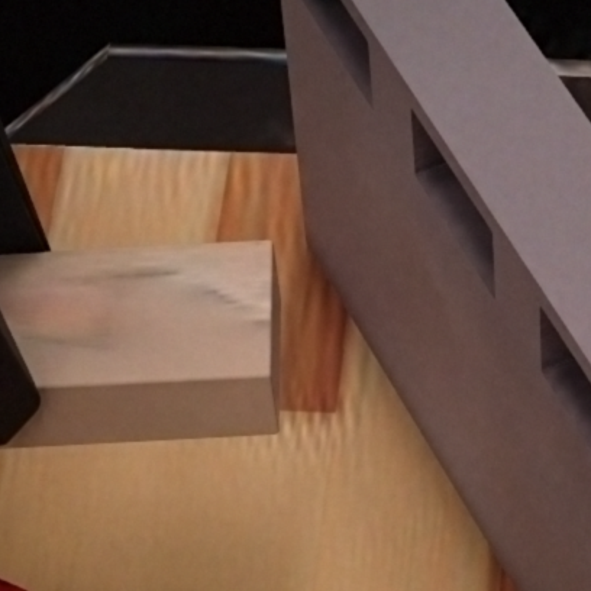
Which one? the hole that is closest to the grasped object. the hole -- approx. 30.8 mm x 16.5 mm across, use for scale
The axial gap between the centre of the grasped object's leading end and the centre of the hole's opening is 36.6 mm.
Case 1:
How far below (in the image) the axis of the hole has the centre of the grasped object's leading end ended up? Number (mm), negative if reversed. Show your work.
Leading end at [276, 336], hole at [452, 203]
Gap along the axis ≈ 36.6 mm
Pushed straight in, it lands at [486, 256]
Its miss has a component of 61.7 px toward the bottom of the picture
Scale that way ≈ 6.22 px/mm
Offset = 61.7 / 6.22 = 9.9 mm
Answer: 9.9
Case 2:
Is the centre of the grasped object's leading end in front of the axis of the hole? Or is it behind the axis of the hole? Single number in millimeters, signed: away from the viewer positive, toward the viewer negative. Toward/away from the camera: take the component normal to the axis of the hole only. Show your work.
Leading end at [276, 336], hole at [452, 203]
Gap along the axis ≈ 36.6 mm
Pushed straight in, it lands at [486, 256]
Its miss has a component of 12.4 px toward the viewer
Scale that way ≈ 1.65 px/mm
Offset = 12.4 / 1.65 = 7.5 mm
Answer: -7.5
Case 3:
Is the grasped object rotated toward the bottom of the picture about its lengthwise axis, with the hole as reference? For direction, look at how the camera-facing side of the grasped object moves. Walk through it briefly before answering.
Across its leading end, its midline runs from [275, 405] to [277, 269]
Matched to the hole, that would run from [275, 407] to [277, 267]
So it's rolled about 2° toward the top of the picture
Answer: no
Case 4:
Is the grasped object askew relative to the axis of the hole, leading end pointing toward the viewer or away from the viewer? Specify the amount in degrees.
toward, 17 degrees
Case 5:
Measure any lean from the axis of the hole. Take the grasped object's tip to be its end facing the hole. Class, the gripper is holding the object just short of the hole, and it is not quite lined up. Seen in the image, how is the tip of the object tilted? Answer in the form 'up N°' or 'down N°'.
down 18°
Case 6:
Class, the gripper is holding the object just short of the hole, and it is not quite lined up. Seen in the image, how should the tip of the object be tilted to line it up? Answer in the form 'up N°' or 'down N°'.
up 18°
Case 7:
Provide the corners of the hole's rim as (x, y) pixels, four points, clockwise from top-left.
[410, 106], [492, 232], [495, 300], [415, 175]
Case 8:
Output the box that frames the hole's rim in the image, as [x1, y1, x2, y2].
[410, 106, 495, 300]
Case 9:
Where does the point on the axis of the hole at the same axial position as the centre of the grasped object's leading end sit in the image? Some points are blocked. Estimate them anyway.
[245, 281]
